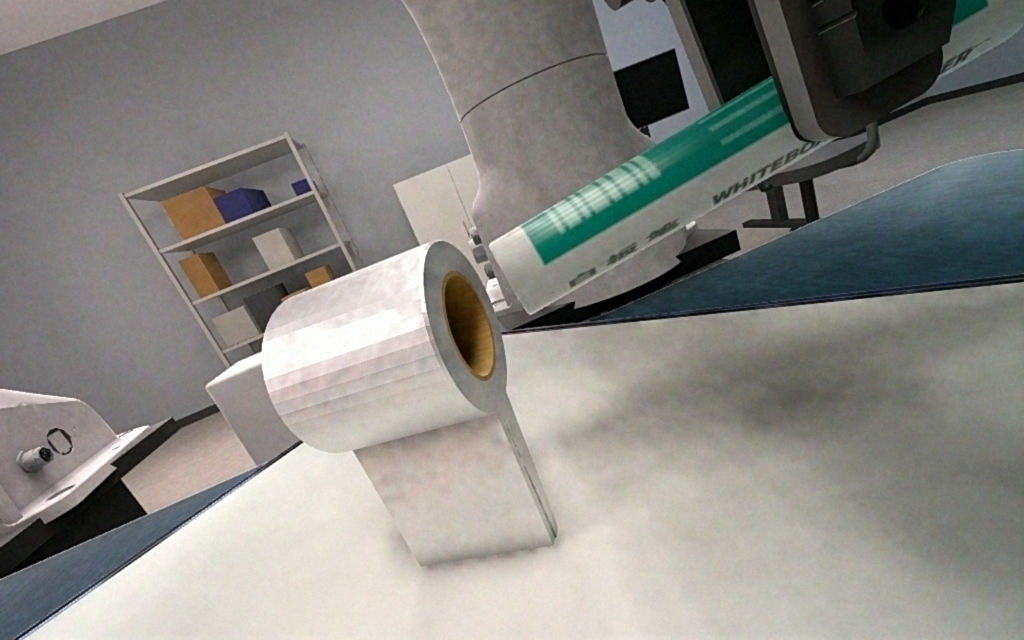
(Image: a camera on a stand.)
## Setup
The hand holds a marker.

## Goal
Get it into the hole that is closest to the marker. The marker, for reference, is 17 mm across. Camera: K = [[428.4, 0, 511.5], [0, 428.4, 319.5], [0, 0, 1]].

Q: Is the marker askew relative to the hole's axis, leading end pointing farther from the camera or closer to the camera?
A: Closer

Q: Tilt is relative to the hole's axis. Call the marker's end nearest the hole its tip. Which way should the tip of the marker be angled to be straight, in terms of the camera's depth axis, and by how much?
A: Away from the camera, 12°

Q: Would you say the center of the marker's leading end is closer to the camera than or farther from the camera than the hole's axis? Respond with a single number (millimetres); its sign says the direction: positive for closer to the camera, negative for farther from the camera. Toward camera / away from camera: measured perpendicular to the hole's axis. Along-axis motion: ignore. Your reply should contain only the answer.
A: -10.5

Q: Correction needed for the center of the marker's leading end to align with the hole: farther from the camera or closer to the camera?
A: Closer

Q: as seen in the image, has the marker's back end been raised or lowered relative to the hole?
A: it's been raised.

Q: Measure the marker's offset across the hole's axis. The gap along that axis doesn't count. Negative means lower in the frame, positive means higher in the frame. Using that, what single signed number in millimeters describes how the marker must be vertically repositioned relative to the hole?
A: -6.0 mm

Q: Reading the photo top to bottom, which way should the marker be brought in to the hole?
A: Toward the bottom
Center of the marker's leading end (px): [509, 280]
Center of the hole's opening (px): [471, 325]
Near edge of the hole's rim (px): [451, 333]
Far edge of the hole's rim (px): [486, 318]
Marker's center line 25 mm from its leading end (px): [615, 218]
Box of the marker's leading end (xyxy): [488, 244, 529, 315]
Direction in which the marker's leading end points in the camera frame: [-0.86, 0.50, 0.08]

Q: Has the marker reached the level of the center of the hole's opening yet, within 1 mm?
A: No
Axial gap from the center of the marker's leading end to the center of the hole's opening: 7.1 mm
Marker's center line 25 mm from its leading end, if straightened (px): [628, 239]
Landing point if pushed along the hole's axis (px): [478, 290]
